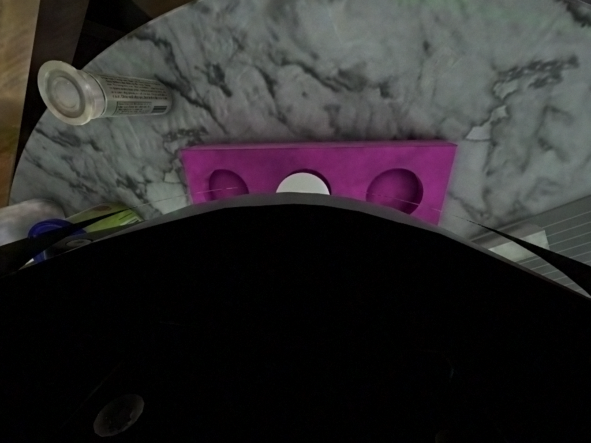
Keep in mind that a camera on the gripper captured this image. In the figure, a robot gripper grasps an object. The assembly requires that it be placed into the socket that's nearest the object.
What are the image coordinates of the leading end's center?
(302, 199)

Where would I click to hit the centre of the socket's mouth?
(305, 194)

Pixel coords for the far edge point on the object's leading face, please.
(294, 222)

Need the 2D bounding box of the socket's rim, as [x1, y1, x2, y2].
[280, 168, 331, 217]

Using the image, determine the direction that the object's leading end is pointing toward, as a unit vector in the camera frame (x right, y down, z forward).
[0.05, -0.44, 0.90]

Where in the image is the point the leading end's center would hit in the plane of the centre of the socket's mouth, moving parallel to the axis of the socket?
(304, 192)

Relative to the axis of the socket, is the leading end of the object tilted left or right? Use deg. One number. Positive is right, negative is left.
-6

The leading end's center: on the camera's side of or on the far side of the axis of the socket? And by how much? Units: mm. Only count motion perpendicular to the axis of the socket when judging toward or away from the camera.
Camera's side, 1.7 mm

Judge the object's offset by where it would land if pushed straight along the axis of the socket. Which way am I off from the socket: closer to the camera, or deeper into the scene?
Closer to the camera.

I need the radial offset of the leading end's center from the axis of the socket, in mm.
1.9 mm
